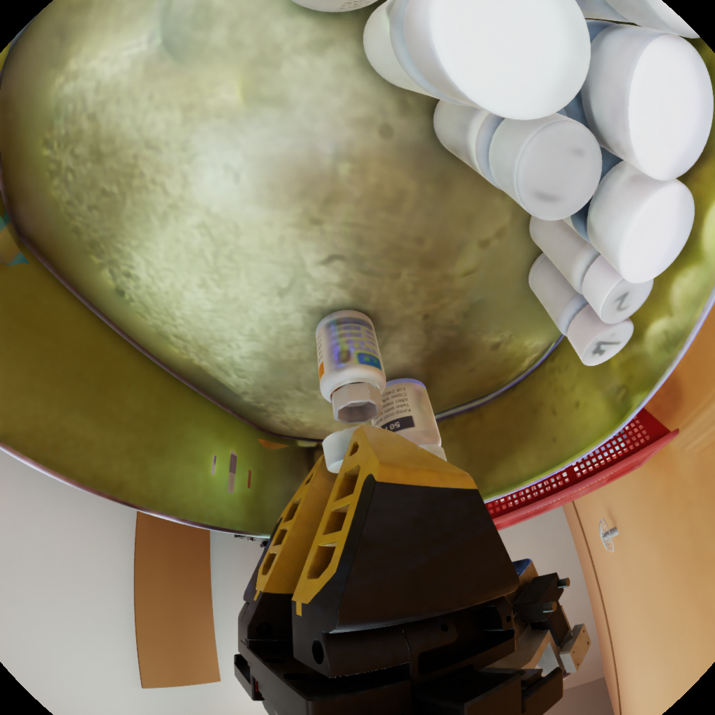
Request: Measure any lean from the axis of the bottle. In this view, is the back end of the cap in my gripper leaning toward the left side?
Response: No

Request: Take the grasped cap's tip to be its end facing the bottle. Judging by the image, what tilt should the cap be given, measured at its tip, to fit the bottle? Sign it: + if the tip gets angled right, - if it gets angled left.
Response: 4°

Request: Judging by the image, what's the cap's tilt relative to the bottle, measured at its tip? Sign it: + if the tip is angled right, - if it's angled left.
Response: -4°

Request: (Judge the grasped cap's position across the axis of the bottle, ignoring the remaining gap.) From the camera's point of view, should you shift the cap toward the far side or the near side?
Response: The near side

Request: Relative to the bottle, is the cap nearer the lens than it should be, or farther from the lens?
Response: Farther

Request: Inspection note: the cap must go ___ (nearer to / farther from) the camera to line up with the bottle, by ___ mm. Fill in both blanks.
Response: Nearer to, 9.5 mm

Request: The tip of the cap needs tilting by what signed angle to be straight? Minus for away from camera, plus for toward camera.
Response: -6°

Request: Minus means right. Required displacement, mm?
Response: -3.1 mm

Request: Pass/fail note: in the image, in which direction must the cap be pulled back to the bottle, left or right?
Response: Right

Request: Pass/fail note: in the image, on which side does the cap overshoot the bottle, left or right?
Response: Left
